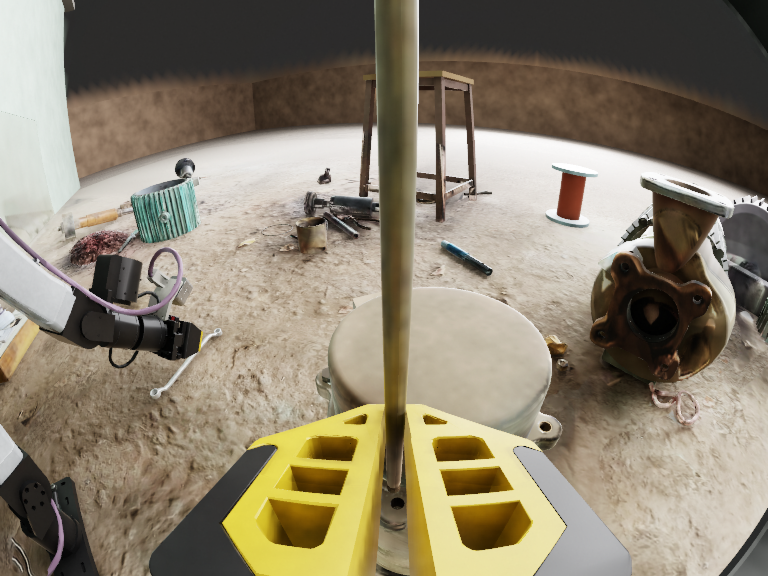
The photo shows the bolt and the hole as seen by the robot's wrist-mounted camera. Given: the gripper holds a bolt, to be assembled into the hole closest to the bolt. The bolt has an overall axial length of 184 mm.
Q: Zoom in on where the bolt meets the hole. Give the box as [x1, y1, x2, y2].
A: [340, 420, 440, 520]
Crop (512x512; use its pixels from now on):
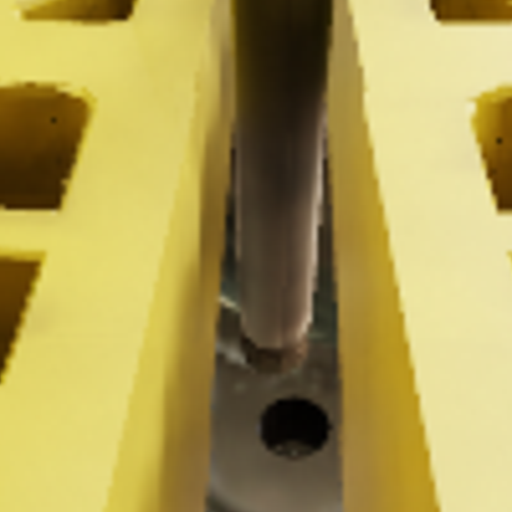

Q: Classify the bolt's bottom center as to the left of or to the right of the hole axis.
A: Left

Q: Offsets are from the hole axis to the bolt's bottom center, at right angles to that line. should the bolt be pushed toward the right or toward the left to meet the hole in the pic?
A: toward the right

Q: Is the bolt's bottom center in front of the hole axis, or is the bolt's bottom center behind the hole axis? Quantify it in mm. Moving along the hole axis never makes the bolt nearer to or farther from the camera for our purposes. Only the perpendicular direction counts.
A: Behind, 4 mm

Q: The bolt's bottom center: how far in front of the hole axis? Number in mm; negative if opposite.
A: -4

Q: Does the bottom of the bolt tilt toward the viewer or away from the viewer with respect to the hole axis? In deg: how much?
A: Away, 8°

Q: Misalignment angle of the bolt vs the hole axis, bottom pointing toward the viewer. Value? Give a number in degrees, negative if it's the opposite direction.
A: -8

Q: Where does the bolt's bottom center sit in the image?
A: [274, 347]

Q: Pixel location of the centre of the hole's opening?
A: [294, 427]

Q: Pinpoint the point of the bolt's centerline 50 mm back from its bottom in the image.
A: [280, 74]

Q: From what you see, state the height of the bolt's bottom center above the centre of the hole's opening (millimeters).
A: 8 mm

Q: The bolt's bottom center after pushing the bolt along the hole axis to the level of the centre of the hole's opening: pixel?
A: [274, 389]

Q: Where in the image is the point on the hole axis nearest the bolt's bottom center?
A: [295, 387]

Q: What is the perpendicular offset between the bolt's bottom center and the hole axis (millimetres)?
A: 4 mm
